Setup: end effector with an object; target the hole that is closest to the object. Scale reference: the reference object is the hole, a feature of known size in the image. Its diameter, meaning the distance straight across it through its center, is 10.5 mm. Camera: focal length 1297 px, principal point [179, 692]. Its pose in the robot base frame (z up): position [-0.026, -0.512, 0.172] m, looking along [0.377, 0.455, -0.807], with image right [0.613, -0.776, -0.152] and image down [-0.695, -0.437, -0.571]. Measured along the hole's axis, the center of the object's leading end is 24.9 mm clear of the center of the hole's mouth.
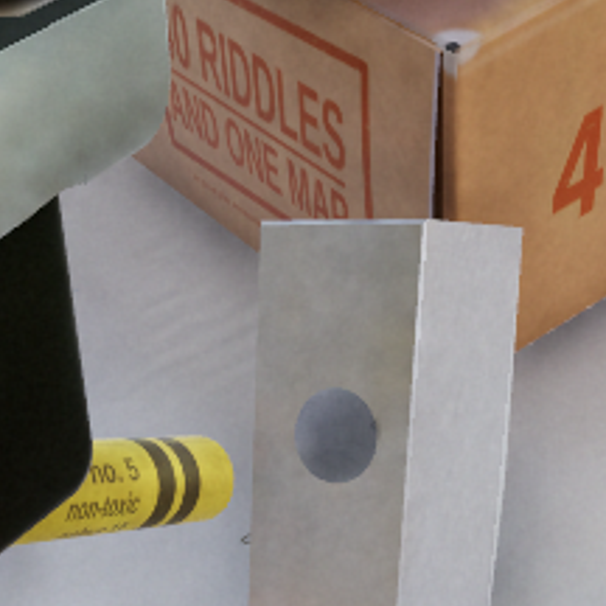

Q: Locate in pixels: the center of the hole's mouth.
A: [335, 436]

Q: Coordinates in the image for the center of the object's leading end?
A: [200, 478]

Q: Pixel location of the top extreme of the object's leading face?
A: [194, 436]

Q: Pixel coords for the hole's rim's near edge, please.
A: [376, 427]

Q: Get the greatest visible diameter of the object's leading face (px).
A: 85

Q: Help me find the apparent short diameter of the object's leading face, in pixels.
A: 69

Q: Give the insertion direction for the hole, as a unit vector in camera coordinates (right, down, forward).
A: [0.59, -0.24, 0.77]

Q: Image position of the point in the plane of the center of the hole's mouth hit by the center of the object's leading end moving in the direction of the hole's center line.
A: [328, 453]

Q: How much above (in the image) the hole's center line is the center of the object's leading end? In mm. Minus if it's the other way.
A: -1.7

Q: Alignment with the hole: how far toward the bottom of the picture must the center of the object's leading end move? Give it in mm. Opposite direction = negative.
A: -1.7

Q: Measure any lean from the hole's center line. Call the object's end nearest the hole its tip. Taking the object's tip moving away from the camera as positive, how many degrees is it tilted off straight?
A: 2°

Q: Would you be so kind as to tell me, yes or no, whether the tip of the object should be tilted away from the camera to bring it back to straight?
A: No

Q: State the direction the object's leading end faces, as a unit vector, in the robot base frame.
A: [0.77, 0.01, -0.63]

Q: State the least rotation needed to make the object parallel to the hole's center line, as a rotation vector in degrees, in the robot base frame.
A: [0, -4, 0]

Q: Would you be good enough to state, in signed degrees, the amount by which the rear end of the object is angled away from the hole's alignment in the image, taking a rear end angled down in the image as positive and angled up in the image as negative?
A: -4°

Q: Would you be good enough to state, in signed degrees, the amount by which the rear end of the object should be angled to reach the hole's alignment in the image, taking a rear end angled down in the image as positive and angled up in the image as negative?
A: +4°

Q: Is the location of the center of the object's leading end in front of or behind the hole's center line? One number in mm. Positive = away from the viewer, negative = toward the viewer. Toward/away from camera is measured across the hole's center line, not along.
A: 1.1

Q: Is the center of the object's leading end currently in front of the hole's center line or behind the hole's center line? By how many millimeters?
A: 1.1 mm behind
